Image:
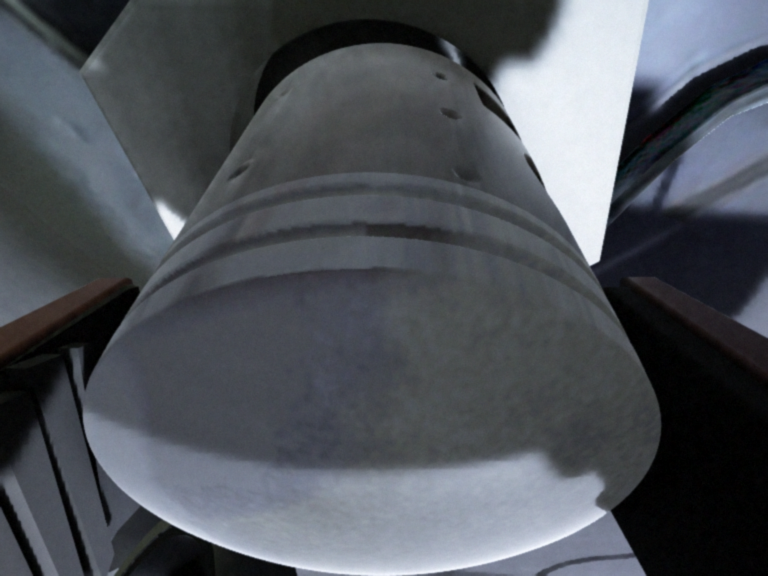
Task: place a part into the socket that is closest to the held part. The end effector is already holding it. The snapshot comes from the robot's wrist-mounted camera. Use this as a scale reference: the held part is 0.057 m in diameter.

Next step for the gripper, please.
Shift the part 2.6 mm left and 2.2 mm toward the camera. Then slide it straight in.
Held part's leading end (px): [382, 195]
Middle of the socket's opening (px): [371, 179]
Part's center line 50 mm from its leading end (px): [374, 398]
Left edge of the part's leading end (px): [243, 181]
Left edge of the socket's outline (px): [230, 163]
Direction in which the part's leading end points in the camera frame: [0.02, -0.65, 0.76]
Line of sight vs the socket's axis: 28°
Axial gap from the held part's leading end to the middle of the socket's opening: 2.3 mm
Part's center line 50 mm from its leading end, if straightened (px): [365, 399]
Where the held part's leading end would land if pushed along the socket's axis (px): [382, 190]
